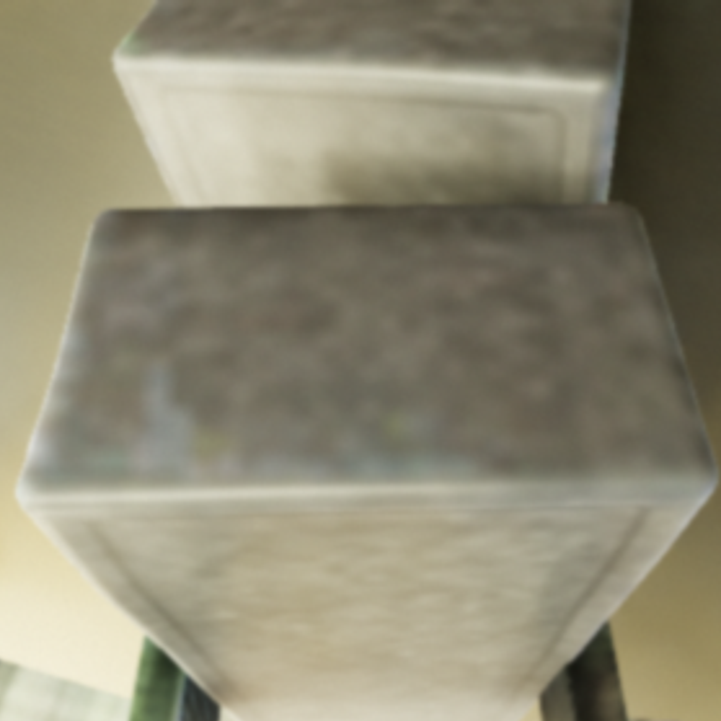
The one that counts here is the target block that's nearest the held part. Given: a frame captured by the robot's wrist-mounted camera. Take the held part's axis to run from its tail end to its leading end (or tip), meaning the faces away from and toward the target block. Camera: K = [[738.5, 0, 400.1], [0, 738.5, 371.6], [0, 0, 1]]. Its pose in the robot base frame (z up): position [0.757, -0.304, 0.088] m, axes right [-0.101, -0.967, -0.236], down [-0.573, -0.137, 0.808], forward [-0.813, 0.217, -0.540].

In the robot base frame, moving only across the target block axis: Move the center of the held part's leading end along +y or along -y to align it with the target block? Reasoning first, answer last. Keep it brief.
Move right ≈ 1.7 mm, along [-0.23, -0.97, 0.00]
Move to the far side ≈ -7.2 mm, along [-0.97, 0.23, 0.00]
y: 1.7 × -0.97 + -7.2 × 0.23 = -3.3 mm
=> -y
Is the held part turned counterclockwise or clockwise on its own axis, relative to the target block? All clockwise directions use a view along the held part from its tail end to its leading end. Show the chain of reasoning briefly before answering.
Across its leading end, its midline runs from (222, 496) to (530, 489)
Matched to the target block, that would run from (226, 503) to (532, 481)
So it's rolled about 7° clockwise
=> Clockwise
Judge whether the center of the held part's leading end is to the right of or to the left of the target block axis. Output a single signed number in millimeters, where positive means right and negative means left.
-1.7
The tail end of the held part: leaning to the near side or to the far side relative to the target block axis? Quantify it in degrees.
2 degrees to the near side
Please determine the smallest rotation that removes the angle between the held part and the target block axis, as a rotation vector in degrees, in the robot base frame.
[-15, 1, 0]
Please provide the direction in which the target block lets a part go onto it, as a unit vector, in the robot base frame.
[0.00, 0.00, -1.00]
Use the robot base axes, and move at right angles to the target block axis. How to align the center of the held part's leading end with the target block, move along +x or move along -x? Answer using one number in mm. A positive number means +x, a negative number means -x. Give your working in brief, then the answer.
Move right ≈ 1.7 mm, along [-0.23, -0.97, 0.00]
Move to the far side ≈ -7.2 mm, along [-0.97, 0.23, 0.00]
x: 1.7 × -0.23 + -7.2 × -0.97 = 6.6 mm
=> 6.6
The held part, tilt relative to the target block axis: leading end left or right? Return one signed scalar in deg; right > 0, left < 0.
-15
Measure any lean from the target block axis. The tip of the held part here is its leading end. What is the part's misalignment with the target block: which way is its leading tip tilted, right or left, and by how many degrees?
Left, 15 degrees
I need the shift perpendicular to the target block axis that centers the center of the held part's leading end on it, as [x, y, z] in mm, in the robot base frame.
[6.7, -3.3, 0.0]
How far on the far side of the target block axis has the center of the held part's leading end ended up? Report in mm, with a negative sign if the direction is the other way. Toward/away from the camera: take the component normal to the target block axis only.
7.2
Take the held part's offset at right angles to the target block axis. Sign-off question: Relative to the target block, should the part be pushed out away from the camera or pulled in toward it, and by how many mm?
In toward the camera, 7.2 mm
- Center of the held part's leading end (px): (377, 492)
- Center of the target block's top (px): (407, 422)
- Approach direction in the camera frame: [0.24, -0.81, 0.54]
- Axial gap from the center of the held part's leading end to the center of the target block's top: 9.9 mm
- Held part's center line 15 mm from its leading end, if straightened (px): (352, 582)
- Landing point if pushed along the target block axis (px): (392, 440)
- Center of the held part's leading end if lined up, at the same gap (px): (392, 477)
